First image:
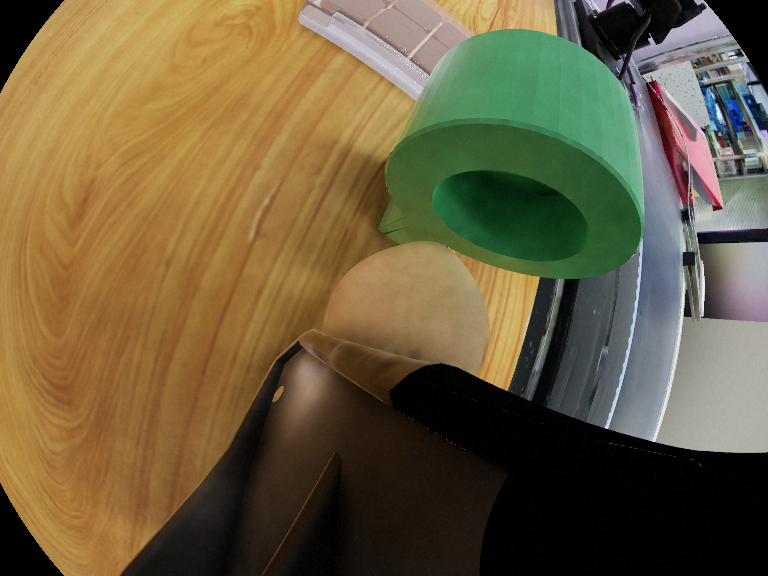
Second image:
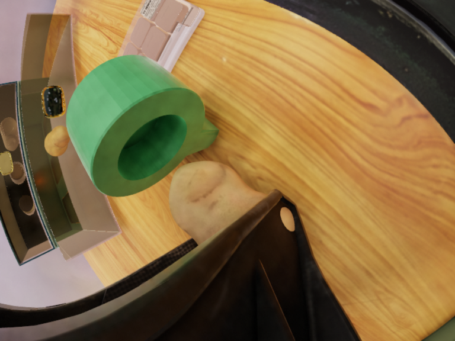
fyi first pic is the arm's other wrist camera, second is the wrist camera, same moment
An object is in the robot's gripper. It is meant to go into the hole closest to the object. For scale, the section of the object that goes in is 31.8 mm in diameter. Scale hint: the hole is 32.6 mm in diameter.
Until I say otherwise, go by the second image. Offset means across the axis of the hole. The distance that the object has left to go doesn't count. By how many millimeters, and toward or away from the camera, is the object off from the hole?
12.7 mm away from the camera.
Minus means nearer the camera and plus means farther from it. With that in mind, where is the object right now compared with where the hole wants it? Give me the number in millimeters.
+12.7 mm
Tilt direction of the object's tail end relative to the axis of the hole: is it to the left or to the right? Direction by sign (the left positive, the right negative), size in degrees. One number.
-1
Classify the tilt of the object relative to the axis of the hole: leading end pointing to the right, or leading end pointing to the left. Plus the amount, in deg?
Left, 1°
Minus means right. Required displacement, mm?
2.0 mm
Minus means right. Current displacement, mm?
-2.0 mm
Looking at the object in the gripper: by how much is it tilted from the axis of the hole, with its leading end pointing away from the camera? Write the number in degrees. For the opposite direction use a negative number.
0
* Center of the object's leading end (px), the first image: (438, 245)
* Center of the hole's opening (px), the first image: (508, 224)
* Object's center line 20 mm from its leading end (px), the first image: (403, 338)
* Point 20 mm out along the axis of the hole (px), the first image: (481, 319)
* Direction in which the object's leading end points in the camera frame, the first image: [0.37, -0.92, 0.14]
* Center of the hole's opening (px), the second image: (154, 149)
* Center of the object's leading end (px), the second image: (178, 169)
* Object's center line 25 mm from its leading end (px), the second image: (219, 211)
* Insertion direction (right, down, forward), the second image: [-0.70, -0.68, 0.23]
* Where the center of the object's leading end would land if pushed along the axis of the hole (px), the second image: (167, 157)
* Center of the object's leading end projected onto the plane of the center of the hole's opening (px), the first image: (449, 213)
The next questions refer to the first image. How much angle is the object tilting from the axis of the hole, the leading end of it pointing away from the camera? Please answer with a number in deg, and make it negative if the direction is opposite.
-1
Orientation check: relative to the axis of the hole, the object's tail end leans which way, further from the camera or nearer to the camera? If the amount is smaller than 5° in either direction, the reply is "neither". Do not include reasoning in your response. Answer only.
neither
